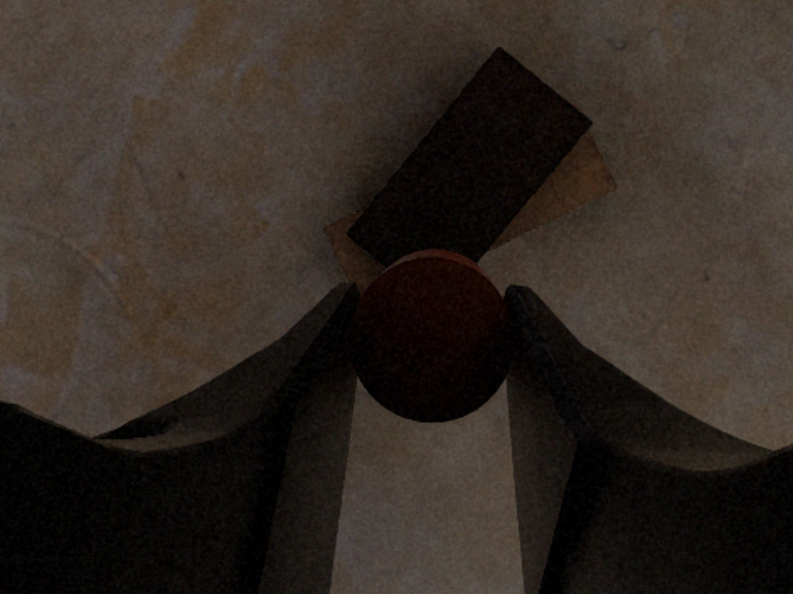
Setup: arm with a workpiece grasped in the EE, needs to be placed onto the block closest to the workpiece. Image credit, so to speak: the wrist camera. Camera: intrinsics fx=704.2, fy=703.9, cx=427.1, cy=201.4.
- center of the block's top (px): (468, 179)
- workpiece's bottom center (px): (434, 316)
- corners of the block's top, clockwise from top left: (499, 44), (595, 122), (437, 311), (343, 234)
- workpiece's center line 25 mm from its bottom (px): (431, 336)
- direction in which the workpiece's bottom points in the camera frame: [0.03, 0.01, 1.00]

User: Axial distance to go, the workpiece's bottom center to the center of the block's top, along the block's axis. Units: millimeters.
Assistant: Unclear from nearly end-on: probably 3 to 22 mm. A look from the side would settle it.
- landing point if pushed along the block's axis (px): (438, 301)

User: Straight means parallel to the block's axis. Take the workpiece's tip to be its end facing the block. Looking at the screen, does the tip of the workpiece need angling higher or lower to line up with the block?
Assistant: Higher

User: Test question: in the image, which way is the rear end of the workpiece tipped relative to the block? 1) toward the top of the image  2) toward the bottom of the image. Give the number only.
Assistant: 1

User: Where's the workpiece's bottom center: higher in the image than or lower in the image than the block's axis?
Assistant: lower

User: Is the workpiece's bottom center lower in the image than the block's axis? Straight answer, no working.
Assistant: yes
